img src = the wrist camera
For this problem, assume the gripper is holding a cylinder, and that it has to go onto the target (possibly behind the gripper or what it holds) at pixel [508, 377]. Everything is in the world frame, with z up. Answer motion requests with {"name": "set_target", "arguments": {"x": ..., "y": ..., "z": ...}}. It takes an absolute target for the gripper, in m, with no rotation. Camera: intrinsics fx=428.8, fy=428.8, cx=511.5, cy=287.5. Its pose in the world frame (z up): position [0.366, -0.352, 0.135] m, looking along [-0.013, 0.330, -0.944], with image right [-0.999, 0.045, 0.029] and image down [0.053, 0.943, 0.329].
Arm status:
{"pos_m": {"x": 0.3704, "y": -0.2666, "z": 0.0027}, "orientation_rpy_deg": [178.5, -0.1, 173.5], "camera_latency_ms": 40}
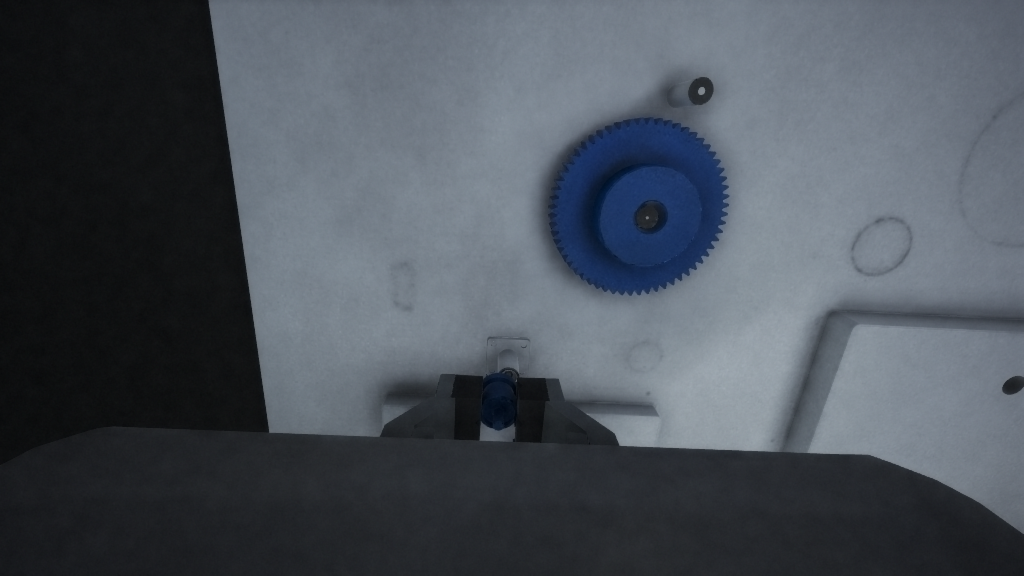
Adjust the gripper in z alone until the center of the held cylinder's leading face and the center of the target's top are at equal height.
{"name": "set_target", "arguments": {"x": 0.3704, "y": -0.2666, "z": -0.0021}}
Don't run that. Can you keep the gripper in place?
{"name": "set_target", "arguments": {"x": 0.3704, "y": -0.2666, "z": 0.0027}}
